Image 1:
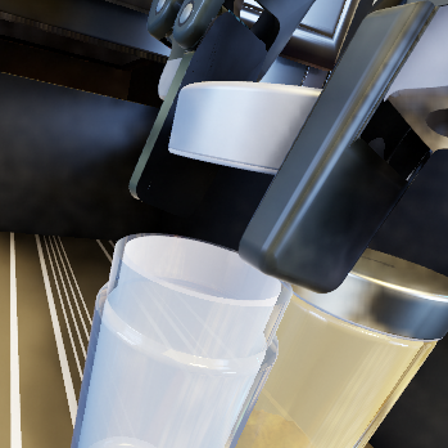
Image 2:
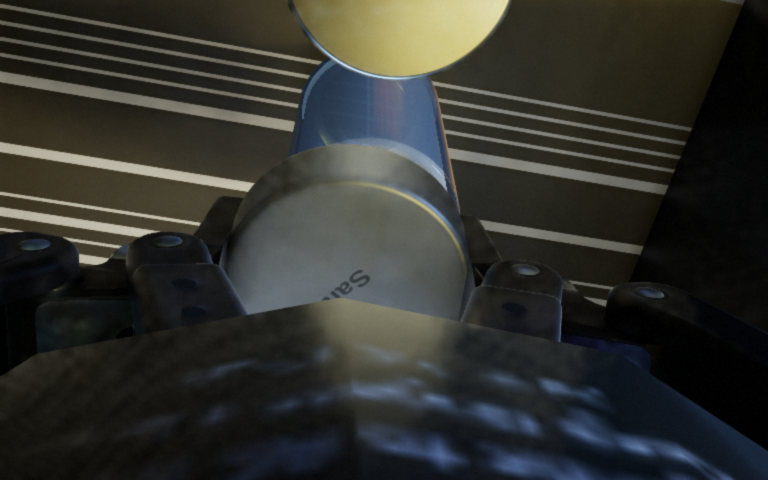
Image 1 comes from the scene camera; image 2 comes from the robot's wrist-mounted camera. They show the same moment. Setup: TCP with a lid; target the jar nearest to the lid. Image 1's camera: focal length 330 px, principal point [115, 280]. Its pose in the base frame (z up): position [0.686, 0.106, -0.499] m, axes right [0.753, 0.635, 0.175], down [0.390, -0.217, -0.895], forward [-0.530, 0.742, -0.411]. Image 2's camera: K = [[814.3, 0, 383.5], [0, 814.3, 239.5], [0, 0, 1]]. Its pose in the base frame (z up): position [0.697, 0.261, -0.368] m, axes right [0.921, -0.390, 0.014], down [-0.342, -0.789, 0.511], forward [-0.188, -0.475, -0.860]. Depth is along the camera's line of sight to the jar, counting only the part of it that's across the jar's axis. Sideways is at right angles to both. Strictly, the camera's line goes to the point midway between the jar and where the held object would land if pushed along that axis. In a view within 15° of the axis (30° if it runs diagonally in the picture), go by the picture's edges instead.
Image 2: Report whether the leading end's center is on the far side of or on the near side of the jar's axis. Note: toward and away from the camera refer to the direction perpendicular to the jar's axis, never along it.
near side

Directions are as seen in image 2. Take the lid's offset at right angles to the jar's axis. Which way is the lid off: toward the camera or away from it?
Toward the camera, 14 mm.

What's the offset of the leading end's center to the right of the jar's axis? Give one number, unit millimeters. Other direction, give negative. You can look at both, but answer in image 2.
-4

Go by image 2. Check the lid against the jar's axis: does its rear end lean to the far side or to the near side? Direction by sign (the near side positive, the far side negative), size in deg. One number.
-1

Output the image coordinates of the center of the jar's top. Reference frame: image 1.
[187, 306]

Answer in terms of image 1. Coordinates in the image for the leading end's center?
[264, 167]

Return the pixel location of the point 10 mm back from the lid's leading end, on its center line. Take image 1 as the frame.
[280, 118]

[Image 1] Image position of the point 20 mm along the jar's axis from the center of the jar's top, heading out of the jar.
[211, 225]

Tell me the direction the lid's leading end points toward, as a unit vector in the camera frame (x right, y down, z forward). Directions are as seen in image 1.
[-0.15, 0.90, 0.42]

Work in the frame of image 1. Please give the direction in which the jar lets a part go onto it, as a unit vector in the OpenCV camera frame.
[-0.17, 0.89, 0.41]

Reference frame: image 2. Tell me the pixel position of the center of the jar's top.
[368, 227]

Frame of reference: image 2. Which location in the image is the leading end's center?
[349, 248]

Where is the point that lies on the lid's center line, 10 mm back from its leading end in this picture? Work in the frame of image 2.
[347, 278]

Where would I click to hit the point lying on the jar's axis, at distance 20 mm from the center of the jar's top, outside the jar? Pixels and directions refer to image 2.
[368, 274]

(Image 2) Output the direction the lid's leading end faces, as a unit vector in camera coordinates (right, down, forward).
[-0.01, -0.53, 0.85]

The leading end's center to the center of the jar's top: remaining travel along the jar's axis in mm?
33 mm

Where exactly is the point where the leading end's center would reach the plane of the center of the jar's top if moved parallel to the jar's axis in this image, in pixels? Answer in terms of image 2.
[352, 172]

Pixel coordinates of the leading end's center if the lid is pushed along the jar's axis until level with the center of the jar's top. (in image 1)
[220, 294]
